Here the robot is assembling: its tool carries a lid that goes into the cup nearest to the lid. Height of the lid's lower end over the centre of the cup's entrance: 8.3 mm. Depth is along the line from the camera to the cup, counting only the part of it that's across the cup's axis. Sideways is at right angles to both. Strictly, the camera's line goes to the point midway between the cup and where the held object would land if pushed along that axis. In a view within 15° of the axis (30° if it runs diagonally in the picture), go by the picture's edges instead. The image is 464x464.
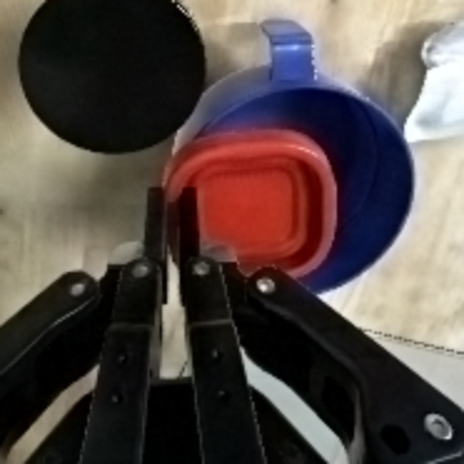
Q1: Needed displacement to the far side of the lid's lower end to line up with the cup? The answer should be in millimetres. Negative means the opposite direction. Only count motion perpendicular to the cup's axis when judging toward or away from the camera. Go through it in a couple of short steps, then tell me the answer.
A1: Leading end at [243, 207], cup at [294, 201]
Gap along the axis ≈ 8.3 mm
Pushed straight in, it lands at [239, 195]
Its miss has a component of 26.3 px to the near side
Scale that way ≈ 2.0 px/mm
Offset = 26.3 / 2.0 = 13.2 mm
So: 13.2

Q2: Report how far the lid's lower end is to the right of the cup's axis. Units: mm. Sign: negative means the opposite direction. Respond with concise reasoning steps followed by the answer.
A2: Leading end at [243, 207], cup at [294, 201]
Gap along the axis ≈ 8.3 mm
Pushed straight in, it lands at [239, 195]
Its miss has a component of 48.2 px left
Scale that way ≈ 2.35 px/mm
Offset = 48.2 / 2.35 = 20.5 mm
So: -20.5

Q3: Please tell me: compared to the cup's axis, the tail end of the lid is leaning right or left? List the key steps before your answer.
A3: Leading end at [243, 207]
10 mm back along its center line: [247, 223]
If it were straight, that would be at [248, 222]
The difference has a component of 1.6 px left
At about 2.58 px/mm, that's 1.6 / 2.58 = 0.6 mm
Its tail end leans asin(0.6 / 10) = 3° that way, so its leading end points right
So: Left

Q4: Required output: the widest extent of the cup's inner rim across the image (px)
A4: 240 px

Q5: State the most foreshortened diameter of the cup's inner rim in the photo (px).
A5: 201 px

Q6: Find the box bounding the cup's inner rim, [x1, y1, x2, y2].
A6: [175, 89, 411, 297]

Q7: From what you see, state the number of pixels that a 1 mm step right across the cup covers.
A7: 2.3
